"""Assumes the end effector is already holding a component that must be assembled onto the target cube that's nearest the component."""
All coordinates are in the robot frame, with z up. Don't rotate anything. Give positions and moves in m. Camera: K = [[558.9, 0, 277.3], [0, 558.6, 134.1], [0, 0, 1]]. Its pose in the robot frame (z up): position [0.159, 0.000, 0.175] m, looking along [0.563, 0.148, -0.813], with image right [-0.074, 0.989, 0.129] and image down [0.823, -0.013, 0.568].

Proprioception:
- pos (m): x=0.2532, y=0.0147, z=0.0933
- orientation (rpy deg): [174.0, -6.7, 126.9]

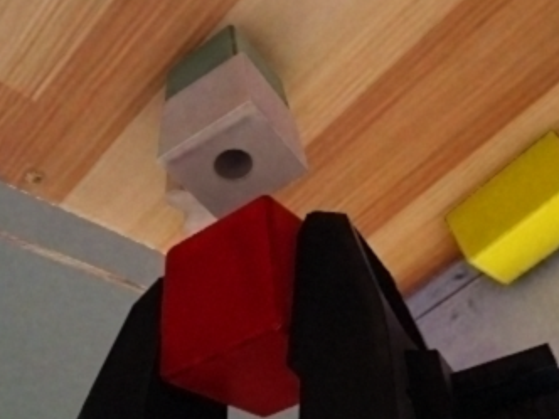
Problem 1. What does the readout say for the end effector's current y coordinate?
0.0147
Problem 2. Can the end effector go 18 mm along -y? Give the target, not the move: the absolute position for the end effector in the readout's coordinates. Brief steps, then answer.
Now at x=0.2532, y=0.0147, z=0.0933
Move by x=0.0000, y=-0.0180, z=0.0000
x: 0.2532 + 0.0000 = 0.2532
y: 0.0147 - 0.0180 = -0.0033
z: 0.0933 + 0.0000 = 0.0933
Answer: x=0.2532, y=-0.0033, z=0.0933
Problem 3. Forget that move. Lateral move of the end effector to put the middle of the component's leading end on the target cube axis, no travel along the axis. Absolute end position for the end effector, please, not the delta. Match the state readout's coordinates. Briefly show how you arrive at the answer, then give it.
Now at x=0.2532, y=0.0147, z=0.0933
Move by x=-0.0006, y=-0.0034, z=0.0000
x: 0.2532 - 0.0006 = 0.2526
y: 0.0147 - 0.0034 = 0.0113
z: 0.0933 + 0.0000 = 0.0933
Answer: x=0.2526, y=0.0113, z=0.0933
